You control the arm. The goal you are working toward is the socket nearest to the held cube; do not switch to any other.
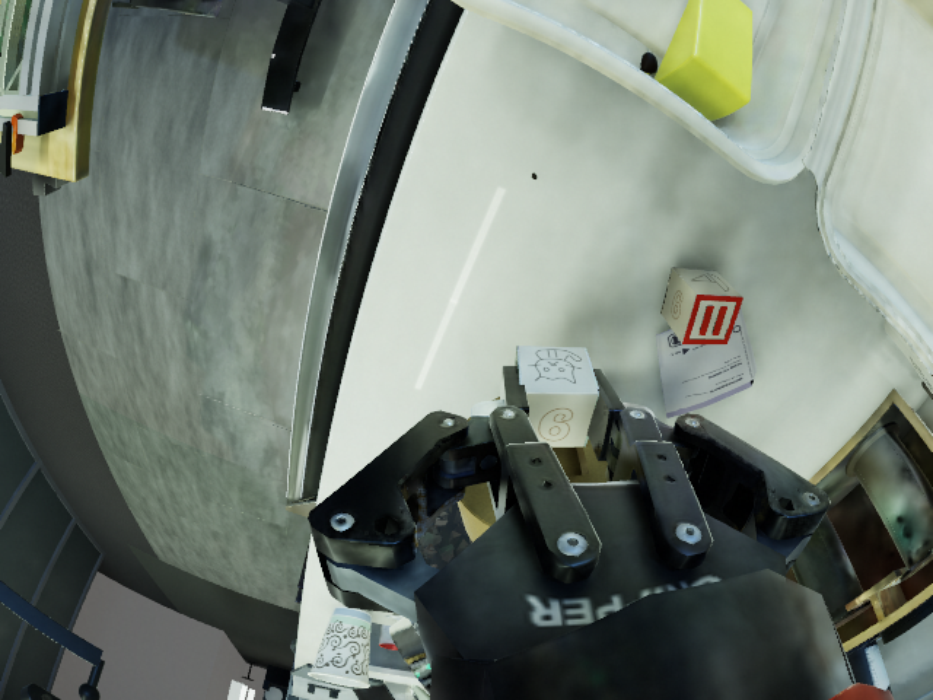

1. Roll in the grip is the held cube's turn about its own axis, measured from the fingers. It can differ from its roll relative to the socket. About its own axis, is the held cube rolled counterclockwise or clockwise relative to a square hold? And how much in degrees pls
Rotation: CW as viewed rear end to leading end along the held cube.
1.5° clockwise

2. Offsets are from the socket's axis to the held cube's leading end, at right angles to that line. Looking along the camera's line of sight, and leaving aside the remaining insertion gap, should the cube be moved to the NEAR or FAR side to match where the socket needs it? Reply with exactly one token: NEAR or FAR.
FAR

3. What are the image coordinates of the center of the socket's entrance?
(548, 450)

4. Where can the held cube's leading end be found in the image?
(547, 421)

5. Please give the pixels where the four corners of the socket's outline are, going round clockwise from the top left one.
(511, 429), (577, 421), (589, 474), (516, 482)

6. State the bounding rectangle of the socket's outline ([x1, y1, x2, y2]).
[511, 421, 589, 482]

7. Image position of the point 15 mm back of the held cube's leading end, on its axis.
(551, 396)

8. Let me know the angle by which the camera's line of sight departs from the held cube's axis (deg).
45.6

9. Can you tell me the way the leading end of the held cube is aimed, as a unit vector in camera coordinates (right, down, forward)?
[0.00, 0.82, 0.58]

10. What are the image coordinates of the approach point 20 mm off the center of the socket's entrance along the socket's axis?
(548, 422)

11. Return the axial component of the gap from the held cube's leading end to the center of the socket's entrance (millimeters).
23.8

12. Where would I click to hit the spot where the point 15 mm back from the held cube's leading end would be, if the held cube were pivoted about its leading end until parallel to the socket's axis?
(546, 396)

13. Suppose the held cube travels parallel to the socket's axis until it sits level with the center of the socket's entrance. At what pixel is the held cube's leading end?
(547, 456)
